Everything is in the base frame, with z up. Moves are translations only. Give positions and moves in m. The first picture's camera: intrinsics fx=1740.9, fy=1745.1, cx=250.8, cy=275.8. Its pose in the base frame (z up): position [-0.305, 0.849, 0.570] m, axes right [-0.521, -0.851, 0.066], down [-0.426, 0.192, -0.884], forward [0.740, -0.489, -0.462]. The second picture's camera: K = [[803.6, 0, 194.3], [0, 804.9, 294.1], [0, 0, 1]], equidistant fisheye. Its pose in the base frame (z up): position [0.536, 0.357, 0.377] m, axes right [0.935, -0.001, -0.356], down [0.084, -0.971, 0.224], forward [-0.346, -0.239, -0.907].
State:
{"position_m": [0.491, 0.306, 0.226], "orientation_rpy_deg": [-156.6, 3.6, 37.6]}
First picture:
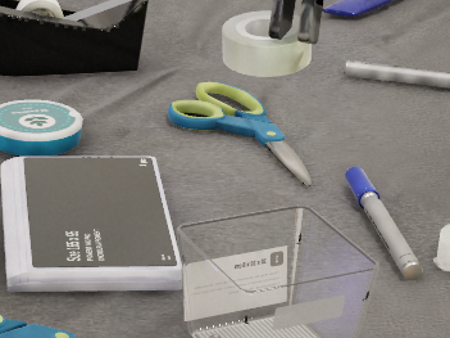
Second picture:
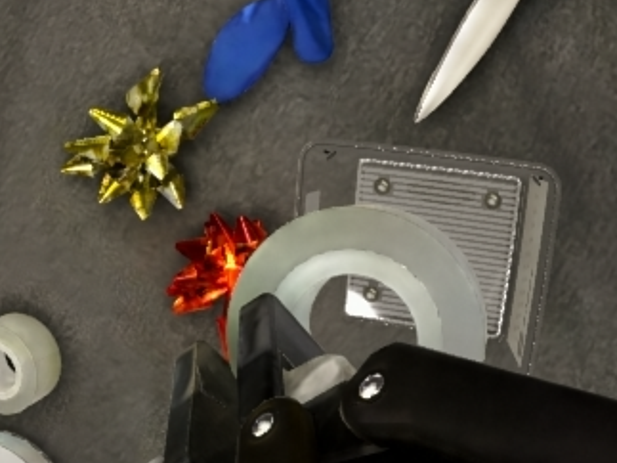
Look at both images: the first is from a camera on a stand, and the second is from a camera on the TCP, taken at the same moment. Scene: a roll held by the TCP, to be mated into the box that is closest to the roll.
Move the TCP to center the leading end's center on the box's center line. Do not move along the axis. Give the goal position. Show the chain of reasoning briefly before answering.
Now at [0.491, 0.306, 0.226]
Move by [0.000, -0.018, 0.000]
x: 0.491 + 0.000 = 0.491
y: 0.306 - 0.018 = 0.288
z: 0.226 + 0.000 = 0.226
Answer: [0.491, 0.288, 0.226]
